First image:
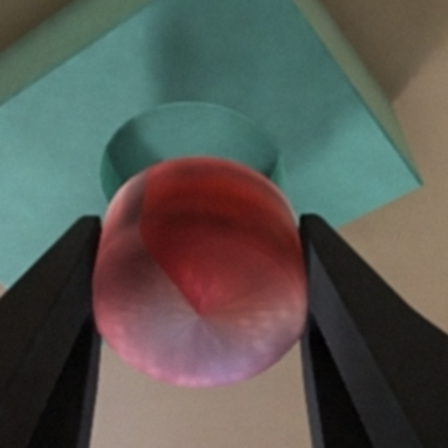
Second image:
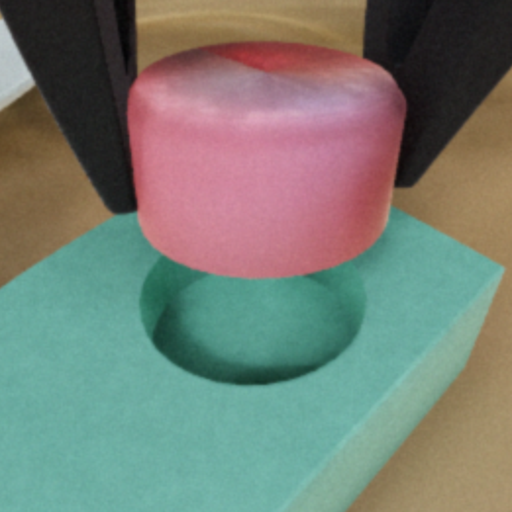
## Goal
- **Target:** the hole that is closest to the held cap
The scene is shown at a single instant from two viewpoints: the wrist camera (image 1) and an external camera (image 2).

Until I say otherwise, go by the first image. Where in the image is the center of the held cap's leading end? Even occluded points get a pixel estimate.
(200, 239)

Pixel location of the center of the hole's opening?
(192, 180)

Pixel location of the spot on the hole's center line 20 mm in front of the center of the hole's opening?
(190, 257)

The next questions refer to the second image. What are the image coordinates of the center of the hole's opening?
(252, 291)

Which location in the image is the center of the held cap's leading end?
(262, 199)

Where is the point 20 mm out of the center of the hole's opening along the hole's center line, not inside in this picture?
(249, 174)

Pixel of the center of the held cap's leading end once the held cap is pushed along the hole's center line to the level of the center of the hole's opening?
(263, 289)

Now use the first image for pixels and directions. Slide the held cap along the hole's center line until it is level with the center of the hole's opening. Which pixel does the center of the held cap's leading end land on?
(201, 179)

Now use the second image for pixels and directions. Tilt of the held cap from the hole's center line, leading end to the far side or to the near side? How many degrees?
4° to the near side

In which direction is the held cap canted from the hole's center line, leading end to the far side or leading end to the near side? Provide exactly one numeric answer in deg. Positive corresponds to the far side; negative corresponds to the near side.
-4

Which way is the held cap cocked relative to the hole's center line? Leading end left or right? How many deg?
0°
